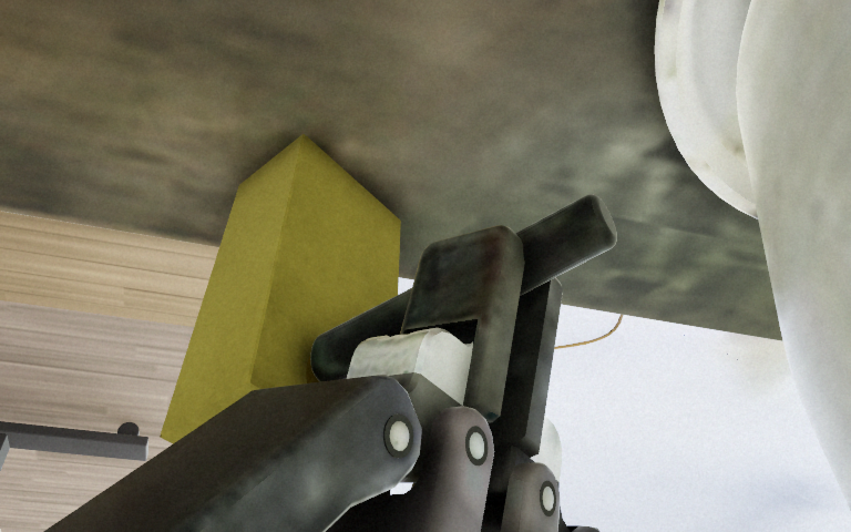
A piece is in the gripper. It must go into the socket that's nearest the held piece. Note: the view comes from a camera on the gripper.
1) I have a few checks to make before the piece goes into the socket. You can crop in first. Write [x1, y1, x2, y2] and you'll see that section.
[250, 280, 410, 440]
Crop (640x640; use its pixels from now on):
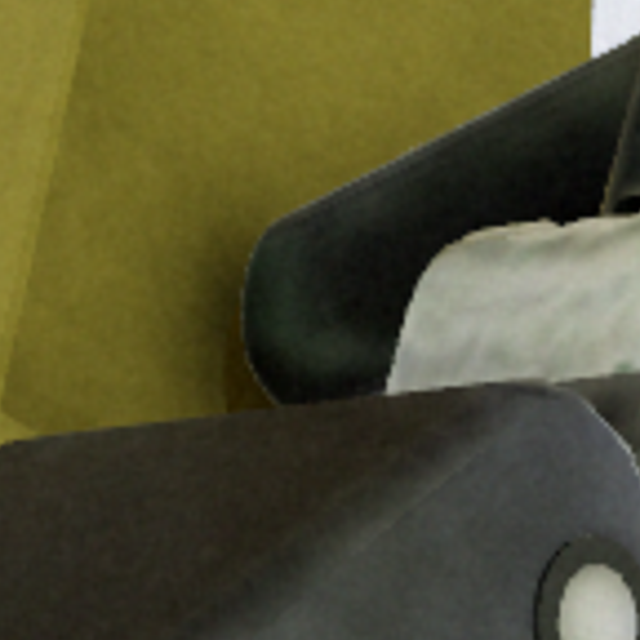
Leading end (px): [286, 330]
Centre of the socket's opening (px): [308, 400]
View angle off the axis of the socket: 53°
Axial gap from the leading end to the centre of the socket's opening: 1.1 mm
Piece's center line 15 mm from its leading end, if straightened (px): [479, 217]

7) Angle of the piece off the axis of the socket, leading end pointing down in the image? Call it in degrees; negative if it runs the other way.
-3

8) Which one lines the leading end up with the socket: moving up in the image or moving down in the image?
Down

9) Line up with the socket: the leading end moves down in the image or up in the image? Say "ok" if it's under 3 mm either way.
Down
